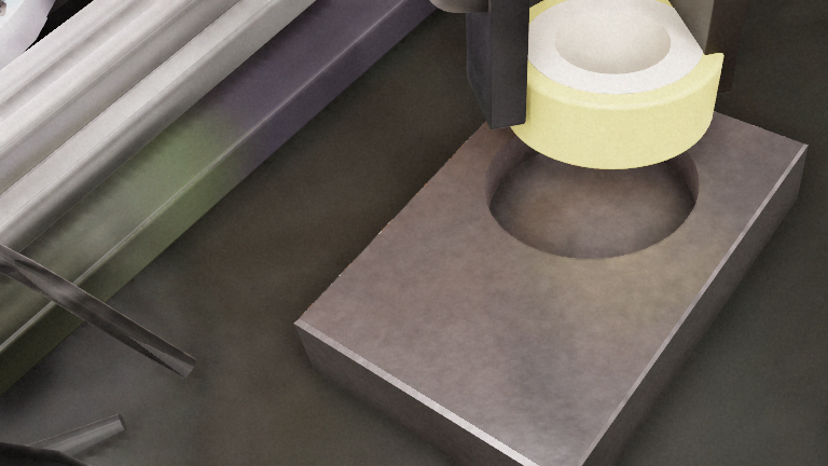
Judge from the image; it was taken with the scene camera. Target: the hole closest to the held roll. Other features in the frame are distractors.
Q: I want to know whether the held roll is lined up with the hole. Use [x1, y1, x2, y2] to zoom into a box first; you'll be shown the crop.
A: [400, 0, 780, 380]
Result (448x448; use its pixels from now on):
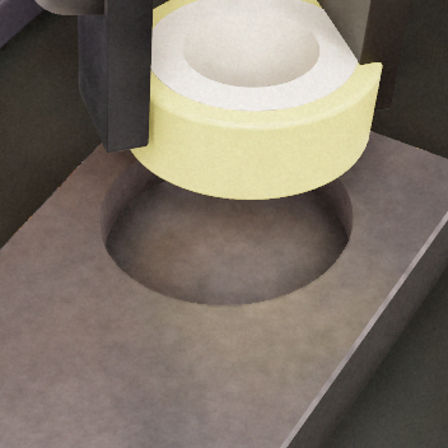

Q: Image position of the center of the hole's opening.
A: (223,214)

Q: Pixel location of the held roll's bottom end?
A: (243,124)

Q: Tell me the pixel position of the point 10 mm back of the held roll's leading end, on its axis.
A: (245,79)

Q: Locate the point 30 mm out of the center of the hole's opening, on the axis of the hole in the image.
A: (219,89)

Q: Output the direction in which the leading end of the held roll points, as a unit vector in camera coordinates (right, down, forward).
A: [0.10, 0.68, 0.73]

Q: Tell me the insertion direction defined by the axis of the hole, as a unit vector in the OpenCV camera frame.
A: [0.16, 0.63, 0.76]

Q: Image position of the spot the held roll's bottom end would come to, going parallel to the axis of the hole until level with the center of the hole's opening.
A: (244,175)

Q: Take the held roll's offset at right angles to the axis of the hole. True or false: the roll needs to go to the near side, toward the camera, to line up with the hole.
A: True

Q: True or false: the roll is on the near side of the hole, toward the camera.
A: False

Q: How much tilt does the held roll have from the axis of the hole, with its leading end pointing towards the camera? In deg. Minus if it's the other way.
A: +3
